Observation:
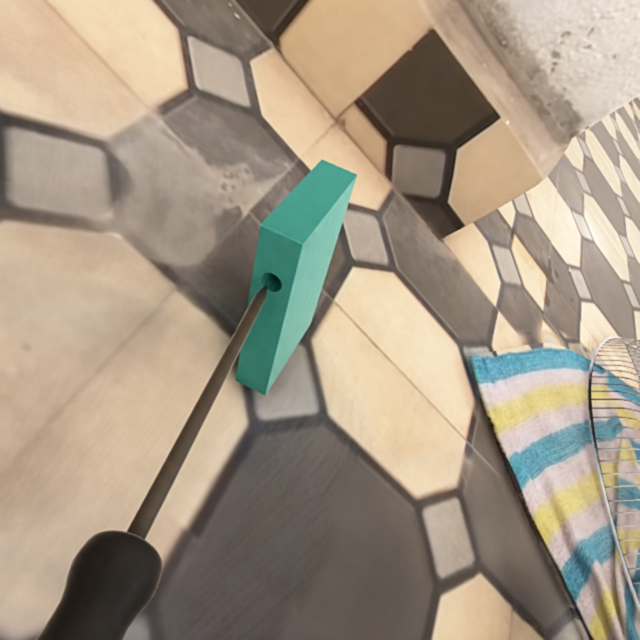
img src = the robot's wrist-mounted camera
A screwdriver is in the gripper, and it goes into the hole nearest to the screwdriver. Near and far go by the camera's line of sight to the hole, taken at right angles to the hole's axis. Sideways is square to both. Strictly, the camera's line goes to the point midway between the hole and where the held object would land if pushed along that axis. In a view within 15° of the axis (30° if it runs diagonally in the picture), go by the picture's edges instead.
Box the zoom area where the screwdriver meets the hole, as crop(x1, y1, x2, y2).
crop(220, 250, 320, 350)
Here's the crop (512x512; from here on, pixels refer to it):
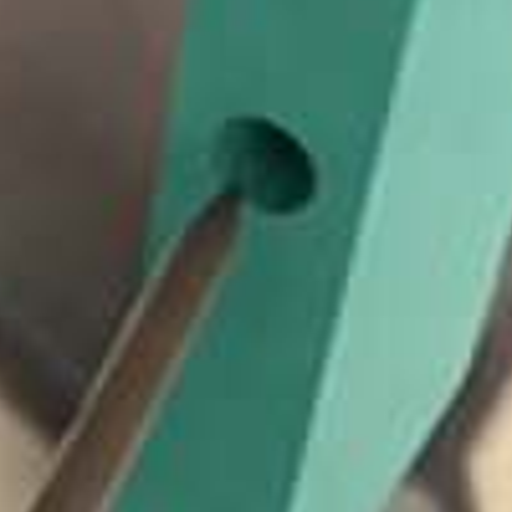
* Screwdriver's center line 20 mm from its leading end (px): (156, 338)
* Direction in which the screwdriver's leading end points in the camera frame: [0.18, -0.58, 0.80]
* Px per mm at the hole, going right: 13.2
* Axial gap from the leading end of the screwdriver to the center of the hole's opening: 3.6 mm
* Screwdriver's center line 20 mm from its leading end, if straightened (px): (104, 352)
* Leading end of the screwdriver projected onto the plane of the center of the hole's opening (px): (257, 159)
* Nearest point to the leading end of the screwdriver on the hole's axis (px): (240, 193)
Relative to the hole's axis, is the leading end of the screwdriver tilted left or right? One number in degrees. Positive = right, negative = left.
-6.4
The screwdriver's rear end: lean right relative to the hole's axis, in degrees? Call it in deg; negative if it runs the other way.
6.4
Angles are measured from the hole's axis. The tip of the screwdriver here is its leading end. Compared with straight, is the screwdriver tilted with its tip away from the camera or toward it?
It's tilted with its tip away from the camera.
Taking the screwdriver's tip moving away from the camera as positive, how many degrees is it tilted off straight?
12.0°
